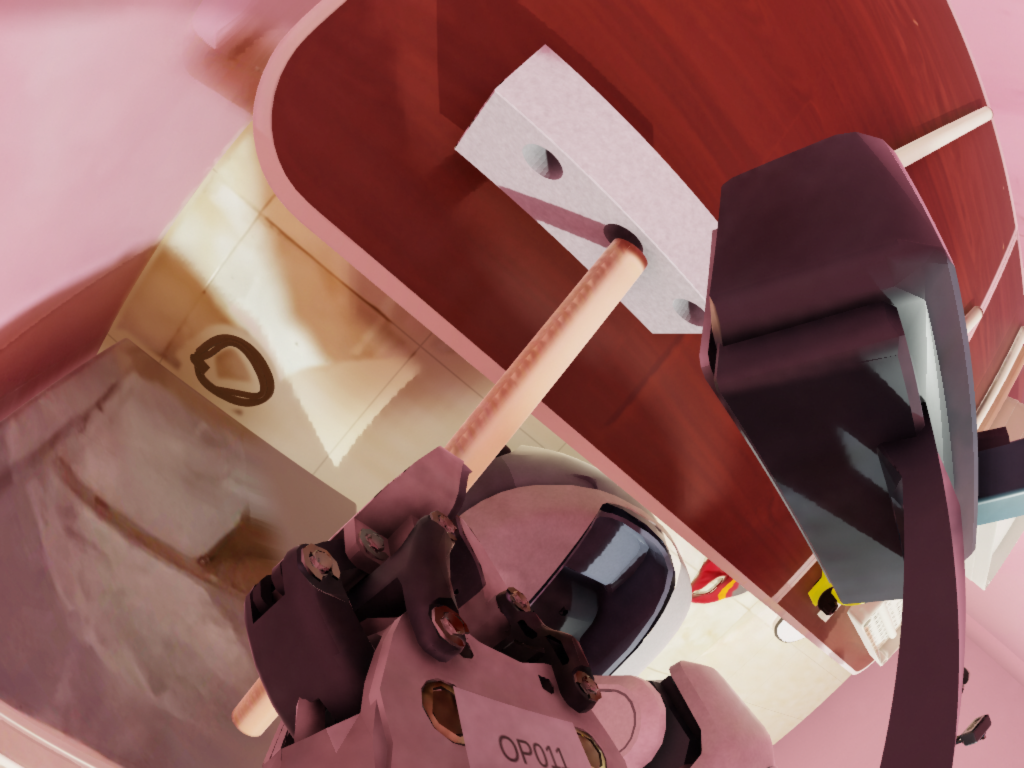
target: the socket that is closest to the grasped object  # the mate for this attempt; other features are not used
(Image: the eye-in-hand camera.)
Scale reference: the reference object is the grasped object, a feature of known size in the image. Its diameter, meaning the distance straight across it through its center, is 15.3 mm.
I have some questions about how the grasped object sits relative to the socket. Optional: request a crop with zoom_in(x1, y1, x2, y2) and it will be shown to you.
zoom_in(510, 170, 710, 370)
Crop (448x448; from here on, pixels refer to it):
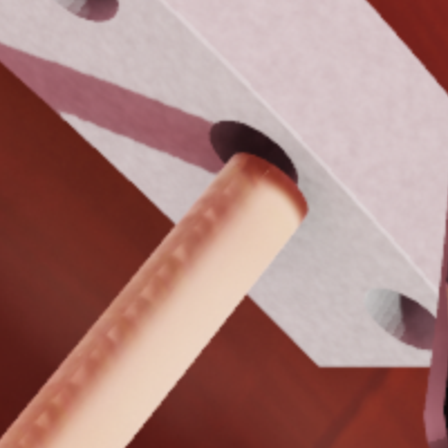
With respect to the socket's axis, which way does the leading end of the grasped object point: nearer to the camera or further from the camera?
nearer
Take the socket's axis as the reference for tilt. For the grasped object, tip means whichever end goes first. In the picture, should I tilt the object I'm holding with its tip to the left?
Yes
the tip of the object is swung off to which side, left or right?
right
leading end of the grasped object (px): [269, 187]
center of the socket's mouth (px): [253, 157]
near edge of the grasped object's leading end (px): [281, 170]
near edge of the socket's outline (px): [267, 136]
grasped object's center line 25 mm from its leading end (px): [178, 299]
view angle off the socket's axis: 61°
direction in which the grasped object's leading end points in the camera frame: [0.63, -0.77, 0.09]
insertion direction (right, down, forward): [0.58, -0.80, 0.14]
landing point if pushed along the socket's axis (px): [277, 175]
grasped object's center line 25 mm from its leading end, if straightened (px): [186, 302]
